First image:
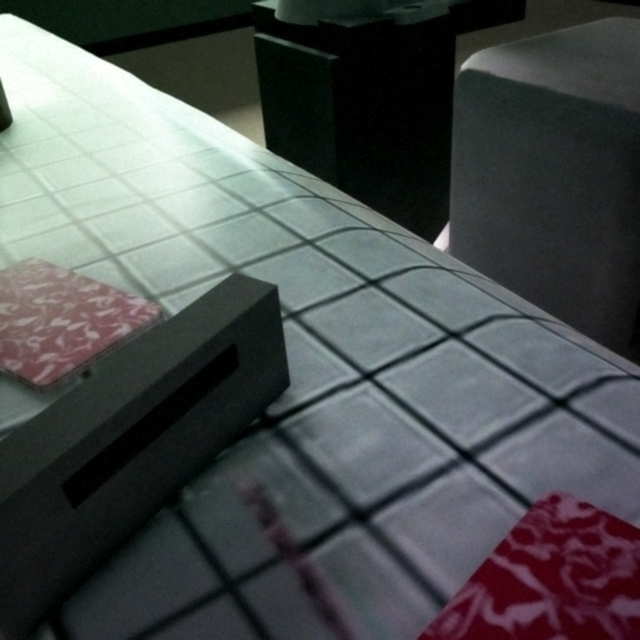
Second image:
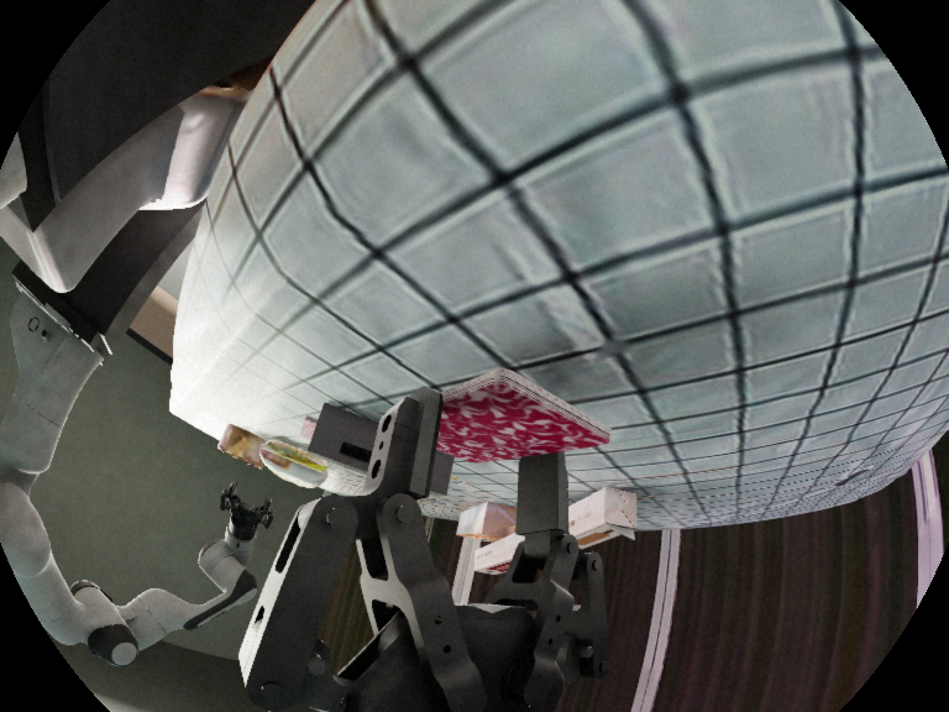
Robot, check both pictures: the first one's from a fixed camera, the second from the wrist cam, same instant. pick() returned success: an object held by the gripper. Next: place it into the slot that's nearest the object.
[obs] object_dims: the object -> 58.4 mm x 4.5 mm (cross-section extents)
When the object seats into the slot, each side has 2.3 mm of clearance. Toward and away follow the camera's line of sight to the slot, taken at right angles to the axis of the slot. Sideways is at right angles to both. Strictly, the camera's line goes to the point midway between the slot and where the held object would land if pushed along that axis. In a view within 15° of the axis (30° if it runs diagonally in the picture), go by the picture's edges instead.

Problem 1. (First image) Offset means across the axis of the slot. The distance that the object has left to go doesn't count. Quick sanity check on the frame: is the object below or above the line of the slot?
Below
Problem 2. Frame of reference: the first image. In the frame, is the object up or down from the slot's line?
It's down from the line in the frame.
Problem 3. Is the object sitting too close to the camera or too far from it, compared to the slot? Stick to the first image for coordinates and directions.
Too close
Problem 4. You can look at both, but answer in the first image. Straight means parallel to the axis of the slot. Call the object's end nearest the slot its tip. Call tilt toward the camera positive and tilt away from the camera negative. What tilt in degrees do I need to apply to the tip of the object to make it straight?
+7°
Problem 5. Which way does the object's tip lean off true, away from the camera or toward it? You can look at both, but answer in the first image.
Away
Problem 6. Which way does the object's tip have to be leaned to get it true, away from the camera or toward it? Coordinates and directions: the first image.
Toward
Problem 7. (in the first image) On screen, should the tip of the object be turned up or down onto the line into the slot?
down
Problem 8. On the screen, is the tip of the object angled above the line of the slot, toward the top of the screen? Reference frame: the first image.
Yes
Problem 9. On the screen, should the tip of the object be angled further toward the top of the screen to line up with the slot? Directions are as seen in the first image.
No
